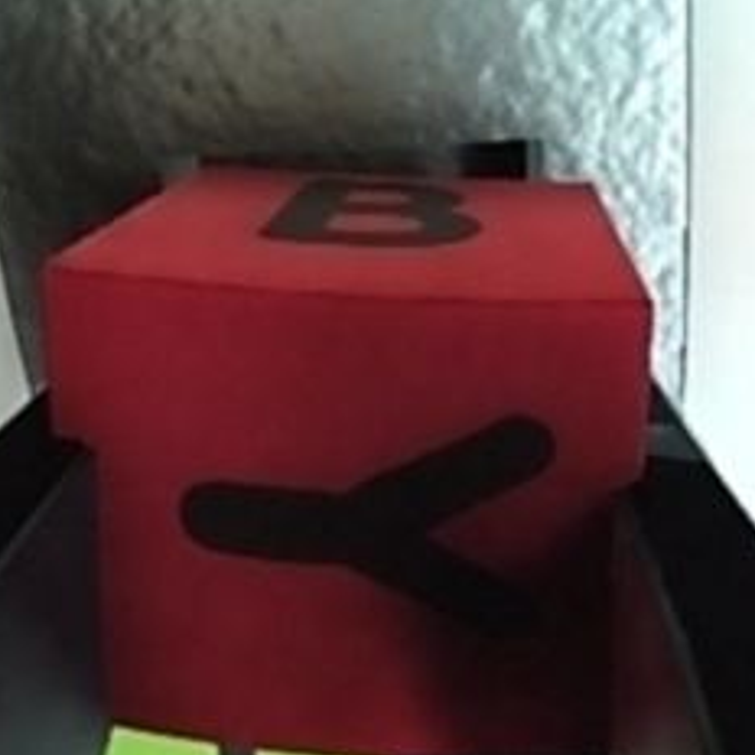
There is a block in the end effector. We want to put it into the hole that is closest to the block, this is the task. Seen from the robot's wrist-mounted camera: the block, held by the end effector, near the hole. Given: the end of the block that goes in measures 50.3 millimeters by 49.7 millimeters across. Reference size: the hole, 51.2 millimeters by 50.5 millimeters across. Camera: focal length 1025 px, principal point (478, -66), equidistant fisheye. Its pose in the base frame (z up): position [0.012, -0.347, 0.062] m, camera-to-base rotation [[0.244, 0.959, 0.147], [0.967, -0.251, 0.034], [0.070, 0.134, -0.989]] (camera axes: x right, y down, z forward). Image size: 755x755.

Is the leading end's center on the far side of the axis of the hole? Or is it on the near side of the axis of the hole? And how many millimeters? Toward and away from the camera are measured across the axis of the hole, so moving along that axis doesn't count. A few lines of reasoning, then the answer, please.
Leading end at (393, 358), hole at (364, 318)
Gap along the axis ≈ 9.5 mm
Pushed straight in, it lands at (393, 323)
Its miss has a component of 4.0 px to the far side
Scale that way ≈ 6.15 px/mm
Offset = 4.0 / 6.15 = 0.7 mm
=> 0.7 mm to the far side
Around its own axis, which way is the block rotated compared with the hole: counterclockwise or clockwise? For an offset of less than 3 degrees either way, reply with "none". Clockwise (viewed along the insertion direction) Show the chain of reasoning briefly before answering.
Across its leading end, its midline runs from (207, 344) to (585, 363)
Matched to the hole, that would run from (208, 358) to (585, 349)
So it's rolled about 5° clockwise
=> Clockwise
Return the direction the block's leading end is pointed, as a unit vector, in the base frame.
[0.20, 0.03, -0.98]
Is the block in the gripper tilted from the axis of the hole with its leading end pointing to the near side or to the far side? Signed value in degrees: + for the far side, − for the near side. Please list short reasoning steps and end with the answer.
Leading end at (393, 358)
50 mm back along its center line: (340, 554)
If it were straight, that would be at (392, 632)
The difference has a component of 68.3 px to the near side
At about 7.65 px/mm, that's 68.3 / 7.65 = 8.9 mm
Its rear end leans asin(8.9 / 50) = 10° that way, so its leading end points to the far side
=> +10
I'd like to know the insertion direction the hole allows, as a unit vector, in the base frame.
[0.00, 0.00, -1.00]
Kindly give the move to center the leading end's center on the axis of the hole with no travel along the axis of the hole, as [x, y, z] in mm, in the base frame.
[-1.9, -3.7, 0.0]
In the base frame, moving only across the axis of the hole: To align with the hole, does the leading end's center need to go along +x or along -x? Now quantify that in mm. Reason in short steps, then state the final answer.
Move right ≈ -4.1 mm, along [0.31, 0.95, 0.00]
Move to the far side ≈ -0.6 mm, along [0.95, -0.31, 0.00]
x: -4.1 × 0.31 + -0.6 × 0.95 = -1.8 mm
=> 1.8 mm -x
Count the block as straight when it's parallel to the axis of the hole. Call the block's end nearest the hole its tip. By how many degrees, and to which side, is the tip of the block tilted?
5° to the right
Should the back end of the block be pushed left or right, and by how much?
Right, 5°
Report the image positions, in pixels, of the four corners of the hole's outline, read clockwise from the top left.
(159, 157), (543, 137), (551, 448), (211, 464)
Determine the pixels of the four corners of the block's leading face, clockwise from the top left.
(204, 164), (594, 180), (576, 524), (214, 503)
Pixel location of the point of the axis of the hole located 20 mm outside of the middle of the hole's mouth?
(359, 396)
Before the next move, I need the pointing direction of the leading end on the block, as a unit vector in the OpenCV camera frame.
[0.01, 0.05, 1.00]
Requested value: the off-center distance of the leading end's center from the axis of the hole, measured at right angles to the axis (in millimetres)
4.1
